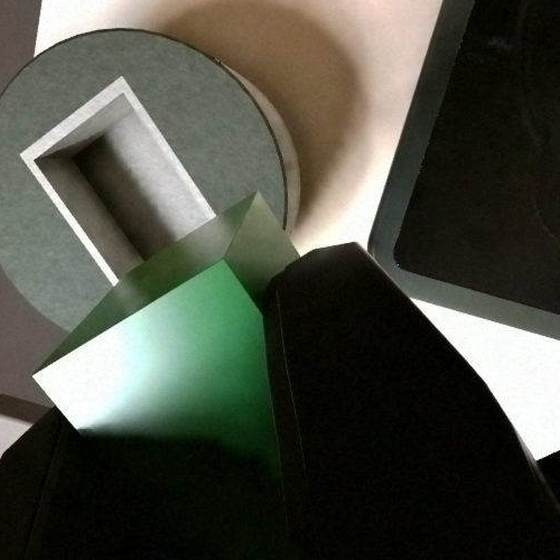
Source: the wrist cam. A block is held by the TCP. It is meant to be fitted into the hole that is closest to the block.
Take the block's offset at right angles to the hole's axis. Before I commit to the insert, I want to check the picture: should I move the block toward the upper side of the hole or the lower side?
Move it toward the upper side in the picture.

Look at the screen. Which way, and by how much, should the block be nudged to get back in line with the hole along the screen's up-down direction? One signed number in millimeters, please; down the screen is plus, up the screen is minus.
-16.8 mm

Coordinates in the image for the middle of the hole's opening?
[128, 200]

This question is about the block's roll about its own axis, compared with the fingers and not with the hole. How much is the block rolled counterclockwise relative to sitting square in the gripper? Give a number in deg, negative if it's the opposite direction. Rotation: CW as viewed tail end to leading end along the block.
-1

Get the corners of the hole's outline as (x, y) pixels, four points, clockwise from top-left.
[33, 160], [122, 92], [222, 240], [132, 300]

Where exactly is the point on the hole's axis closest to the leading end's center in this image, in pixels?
[37, 225]

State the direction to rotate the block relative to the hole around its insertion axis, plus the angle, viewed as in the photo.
counterclockwise, 2°

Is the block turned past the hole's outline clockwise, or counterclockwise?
clockwise

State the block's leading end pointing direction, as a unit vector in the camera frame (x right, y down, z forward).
[0.07, -0.36, 0.93]

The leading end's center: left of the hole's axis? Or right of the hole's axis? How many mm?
36.4 mm right

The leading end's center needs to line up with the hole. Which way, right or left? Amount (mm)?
36.4 mm left

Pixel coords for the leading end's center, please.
[256, 329]

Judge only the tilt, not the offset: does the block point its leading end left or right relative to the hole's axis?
Left

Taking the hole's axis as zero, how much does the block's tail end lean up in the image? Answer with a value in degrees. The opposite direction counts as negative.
-6

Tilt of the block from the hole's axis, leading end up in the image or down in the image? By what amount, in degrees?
6° up

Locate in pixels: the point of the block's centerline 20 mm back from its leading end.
[242, 386]

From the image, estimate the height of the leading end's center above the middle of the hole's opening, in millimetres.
46.2

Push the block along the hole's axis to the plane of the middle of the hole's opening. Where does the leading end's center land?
[281, 273]

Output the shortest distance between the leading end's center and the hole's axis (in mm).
40.0
